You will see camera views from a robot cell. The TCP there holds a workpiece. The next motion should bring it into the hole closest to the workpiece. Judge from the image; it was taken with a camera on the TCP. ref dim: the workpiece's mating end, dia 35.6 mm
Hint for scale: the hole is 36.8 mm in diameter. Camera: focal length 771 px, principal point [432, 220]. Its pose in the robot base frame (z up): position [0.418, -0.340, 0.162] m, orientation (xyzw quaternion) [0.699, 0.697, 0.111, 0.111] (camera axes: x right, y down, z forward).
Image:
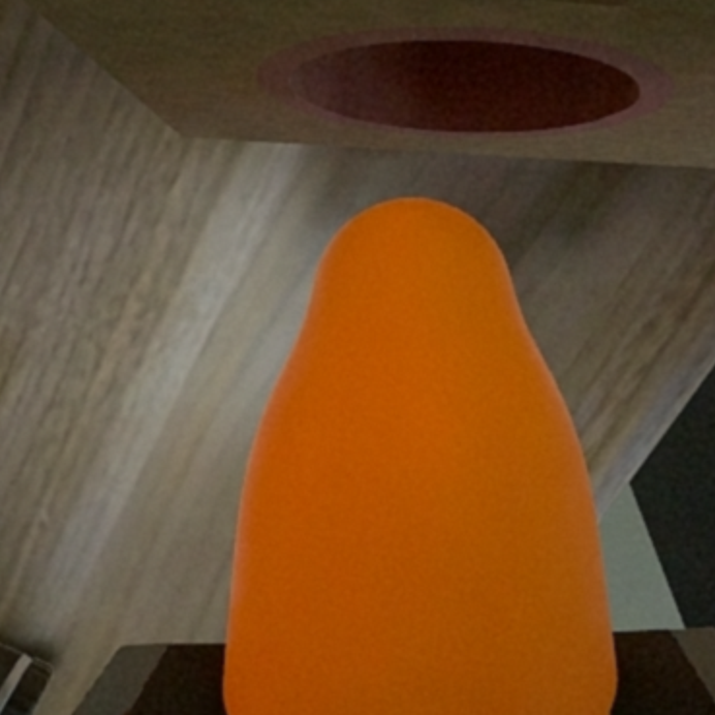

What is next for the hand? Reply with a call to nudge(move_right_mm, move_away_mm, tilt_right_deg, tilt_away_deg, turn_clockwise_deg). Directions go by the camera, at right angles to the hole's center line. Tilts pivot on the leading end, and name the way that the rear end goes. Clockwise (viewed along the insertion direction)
nudge(5.2, -1.4, -4, 4, 0)
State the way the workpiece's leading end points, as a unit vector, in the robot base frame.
[-0.89, -0.02, -0.46]
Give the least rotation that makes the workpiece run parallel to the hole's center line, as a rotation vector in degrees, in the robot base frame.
[2, 4, -3]
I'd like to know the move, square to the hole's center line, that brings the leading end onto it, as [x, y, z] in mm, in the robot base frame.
[-0.3, 5.2, 1.4]
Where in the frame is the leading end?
[410, 199]
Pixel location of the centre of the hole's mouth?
[463, 96]
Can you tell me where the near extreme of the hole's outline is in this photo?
[472, 40]
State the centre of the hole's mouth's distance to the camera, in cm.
8.4 cm
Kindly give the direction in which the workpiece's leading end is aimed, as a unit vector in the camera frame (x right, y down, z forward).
[-0.03, -0.99, 0.16]
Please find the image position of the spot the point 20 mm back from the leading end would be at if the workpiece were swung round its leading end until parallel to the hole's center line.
[402, 388]
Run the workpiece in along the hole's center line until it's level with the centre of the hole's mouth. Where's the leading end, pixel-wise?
[415, 97]
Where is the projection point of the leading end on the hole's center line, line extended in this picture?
[459, 200]
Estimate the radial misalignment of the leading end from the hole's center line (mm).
5.4
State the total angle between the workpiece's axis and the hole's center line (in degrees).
5.6
